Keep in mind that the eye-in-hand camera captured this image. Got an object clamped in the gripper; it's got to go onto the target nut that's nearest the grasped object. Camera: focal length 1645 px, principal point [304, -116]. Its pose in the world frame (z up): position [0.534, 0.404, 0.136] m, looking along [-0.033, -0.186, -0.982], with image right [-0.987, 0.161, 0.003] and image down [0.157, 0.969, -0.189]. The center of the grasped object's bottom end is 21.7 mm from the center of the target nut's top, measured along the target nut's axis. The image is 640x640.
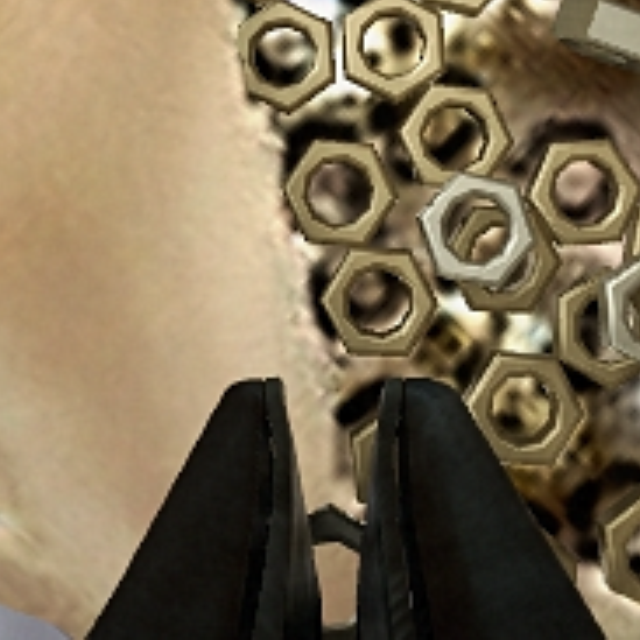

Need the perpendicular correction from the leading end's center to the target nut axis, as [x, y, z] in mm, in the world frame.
[-16.1, -4.9, 0.0]
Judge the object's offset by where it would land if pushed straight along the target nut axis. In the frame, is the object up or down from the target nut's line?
It's down from the line in the frame.
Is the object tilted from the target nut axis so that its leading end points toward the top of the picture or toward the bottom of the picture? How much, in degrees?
7.5° down
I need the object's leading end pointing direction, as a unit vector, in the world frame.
[0.00, 0.13, -0.99]
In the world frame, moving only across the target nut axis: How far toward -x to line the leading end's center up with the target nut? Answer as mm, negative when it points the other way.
16.1
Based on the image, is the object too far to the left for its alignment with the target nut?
Yes
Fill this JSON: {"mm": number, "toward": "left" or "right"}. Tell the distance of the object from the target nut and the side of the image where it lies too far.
{"mm": 15.1, "toward": "left"}
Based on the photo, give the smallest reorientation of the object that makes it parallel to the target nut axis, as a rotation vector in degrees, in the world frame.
[-8, 0, 0]
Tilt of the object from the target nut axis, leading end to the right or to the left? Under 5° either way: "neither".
neither
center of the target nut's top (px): [525, 410]
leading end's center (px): [330, 581]
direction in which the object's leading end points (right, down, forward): [0.02, 0.32, 0.95]
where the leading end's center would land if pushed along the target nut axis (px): [325, 514]
